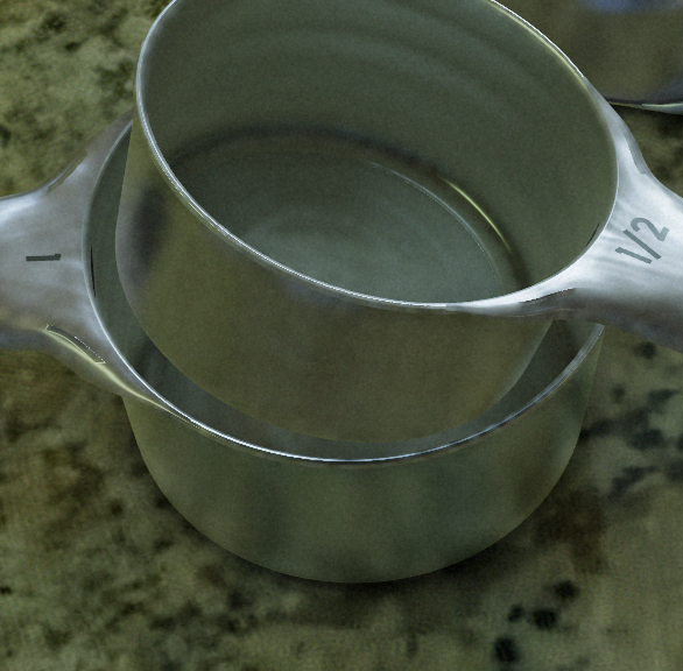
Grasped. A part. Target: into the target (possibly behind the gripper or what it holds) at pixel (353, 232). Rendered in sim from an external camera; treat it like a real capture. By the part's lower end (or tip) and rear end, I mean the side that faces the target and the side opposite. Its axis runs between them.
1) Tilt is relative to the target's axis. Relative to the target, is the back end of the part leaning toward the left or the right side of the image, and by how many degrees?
Toward the right side, 15 degrees
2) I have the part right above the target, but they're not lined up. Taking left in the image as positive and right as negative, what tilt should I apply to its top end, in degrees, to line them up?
15°
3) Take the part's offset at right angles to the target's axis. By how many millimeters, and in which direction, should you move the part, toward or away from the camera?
17.9 mm away from the camera
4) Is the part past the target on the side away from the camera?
No
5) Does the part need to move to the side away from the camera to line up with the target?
Yes
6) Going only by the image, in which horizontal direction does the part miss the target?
Leftward
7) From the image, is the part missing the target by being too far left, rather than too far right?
Yes
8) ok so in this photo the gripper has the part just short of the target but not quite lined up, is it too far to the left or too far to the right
too far to the left
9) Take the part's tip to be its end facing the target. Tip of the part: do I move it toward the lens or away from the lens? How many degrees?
Away from the lens, 8°
